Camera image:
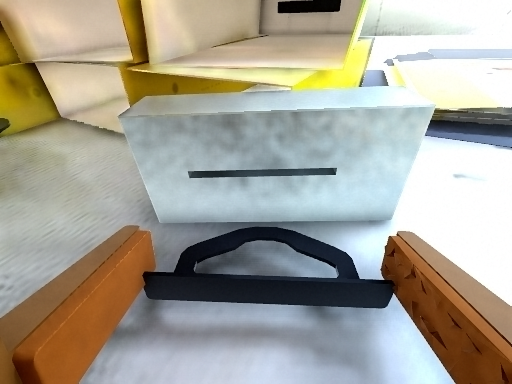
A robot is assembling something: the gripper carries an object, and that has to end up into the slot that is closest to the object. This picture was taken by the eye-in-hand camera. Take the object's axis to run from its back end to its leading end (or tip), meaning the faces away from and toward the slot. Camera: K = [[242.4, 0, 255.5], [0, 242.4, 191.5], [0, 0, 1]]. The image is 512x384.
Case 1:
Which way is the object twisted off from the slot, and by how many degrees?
Clockwise, 2°
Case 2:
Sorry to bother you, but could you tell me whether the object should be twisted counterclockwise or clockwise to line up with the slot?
Counterclockwise
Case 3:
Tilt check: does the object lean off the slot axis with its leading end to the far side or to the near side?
Far side
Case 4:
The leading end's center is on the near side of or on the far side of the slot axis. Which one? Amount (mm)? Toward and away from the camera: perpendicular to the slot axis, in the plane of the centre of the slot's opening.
Far side, 14.1 mm
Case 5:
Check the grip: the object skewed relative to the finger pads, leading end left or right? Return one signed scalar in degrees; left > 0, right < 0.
0
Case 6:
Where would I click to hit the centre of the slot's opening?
x=261, y=173
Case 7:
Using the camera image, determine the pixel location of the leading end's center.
x=266, y=228
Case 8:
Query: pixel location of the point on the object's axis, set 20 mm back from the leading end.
x=265, y=277
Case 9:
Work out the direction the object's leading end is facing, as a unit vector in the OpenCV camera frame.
[0.05, -0.53, 0.85]
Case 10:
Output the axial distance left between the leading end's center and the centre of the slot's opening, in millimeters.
12.8 mm
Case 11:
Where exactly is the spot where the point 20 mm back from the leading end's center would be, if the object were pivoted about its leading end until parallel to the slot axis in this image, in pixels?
x=265, y=280
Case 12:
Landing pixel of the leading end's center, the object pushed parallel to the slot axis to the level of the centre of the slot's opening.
x=266, y=204
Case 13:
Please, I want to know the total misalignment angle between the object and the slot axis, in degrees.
5 degrees
